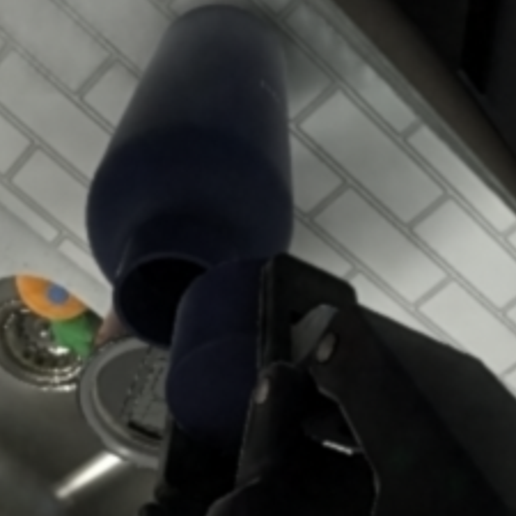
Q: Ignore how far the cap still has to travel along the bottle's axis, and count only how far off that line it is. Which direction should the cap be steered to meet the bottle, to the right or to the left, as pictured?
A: It should be steered to the left.

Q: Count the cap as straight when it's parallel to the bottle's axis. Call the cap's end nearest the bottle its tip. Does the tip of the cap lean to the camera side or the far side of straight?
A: It leans to the camera side, by 3.3°.

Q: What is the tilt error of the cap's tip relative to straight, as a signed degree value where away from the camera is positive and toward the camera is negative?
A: -3.3°

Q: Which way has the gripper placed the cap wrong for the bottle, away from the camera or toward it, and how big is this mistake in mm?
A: Toward the camera, 16.7 mm.

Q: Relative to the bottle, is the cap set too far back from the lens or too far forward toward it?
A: Too far forward toward the lens, 16.7 mm.
